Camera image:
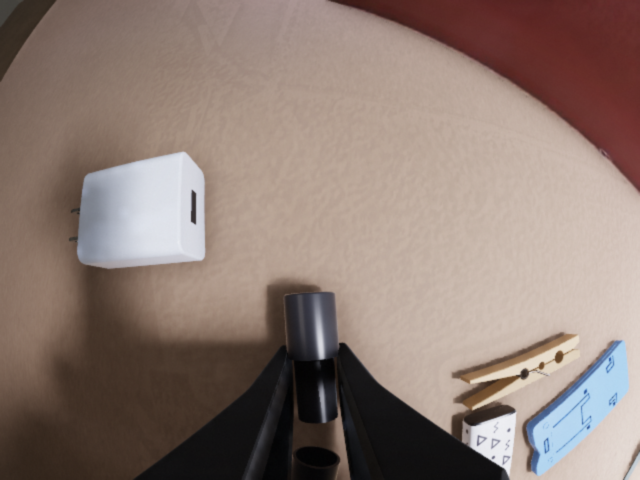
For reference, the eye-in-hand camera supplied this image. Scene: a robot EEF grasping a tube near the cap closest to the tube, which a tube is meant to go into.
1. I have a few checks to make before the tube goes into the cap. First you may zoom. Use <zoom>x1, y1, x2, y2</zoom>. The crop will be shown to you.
<zoom>220, 230, 470, 480</zoom>
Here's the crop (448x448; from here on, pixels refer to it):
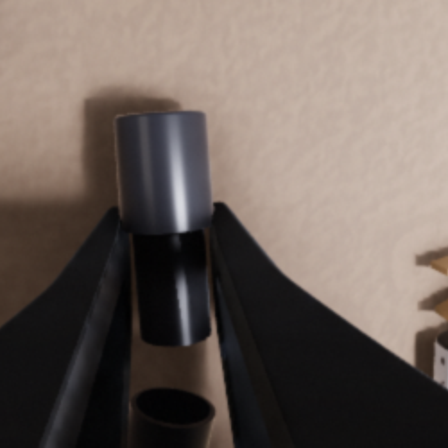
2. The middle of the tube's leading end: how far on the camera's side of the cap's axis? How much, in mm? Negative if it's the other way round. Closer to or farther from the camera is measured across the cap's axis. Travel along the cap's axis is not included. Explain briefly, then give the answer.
Leading end at (175, 334), cap at (173, 405)
Gap along the axis ≈ 18.1 mm
Pushed straight in, it lands at (162, 410)
Its miss has a component of 6.2 px nearer to the camera
Scale that way ≈ 2.3 px/mm
Offset = 6.2 / 2.3 = 2.7 mm
So: 2.7
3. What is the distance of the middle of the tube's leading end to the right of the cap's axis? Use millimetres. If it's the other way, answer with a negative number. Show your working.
Leading end at (175, 334), cap at (173, 405)
Gap along the axis ≈ 18.1 mm
Pushed straight in, it lands at (162, 410)
Its miss has a component of 9.7 px to the left
Scale that way ≈ 4.96 px/mm
Offset = 9.7 / 4.96 = 2.0 mm
So: -2.0
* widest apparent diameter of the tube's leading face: 71 px
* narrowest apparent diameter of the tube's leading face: 23 px
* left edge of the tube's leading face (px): (140, 335)
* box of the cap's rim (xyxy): [135, 388, 210, 424]
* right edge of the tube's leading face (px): (211, 332)
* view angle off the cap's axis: 60 degrees
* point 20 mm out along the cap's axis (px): (188, 322)
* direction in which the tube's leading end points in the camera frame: [0.07, 0.97, -0.22]
